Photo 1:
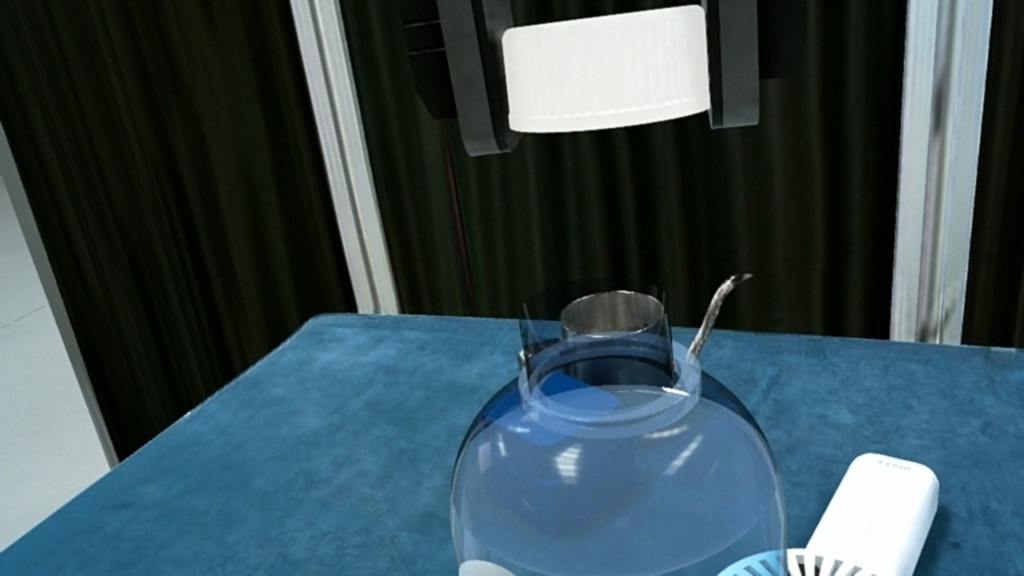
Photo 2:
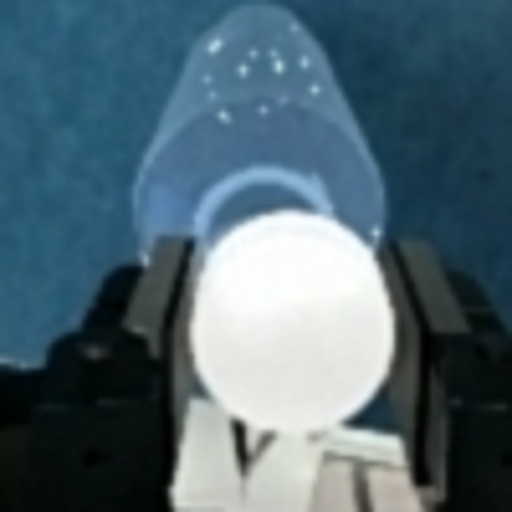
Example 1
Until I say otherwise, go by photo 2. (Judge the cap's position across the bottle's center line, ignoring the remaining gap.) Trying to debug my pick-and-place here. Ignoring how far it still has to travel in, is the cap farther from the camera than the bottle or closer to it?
Closer
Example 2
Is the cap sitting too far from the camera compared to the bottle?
No
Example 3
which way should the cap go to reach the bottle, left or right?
left
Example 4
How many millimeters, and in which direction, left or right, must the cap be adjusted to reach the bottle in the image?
4 mm, left
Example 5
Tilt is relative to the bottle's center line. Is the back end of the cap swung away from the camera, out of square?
No
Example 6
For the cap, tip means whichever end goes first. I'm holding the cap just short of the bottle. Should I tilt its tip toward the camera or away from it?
Toward the camera.
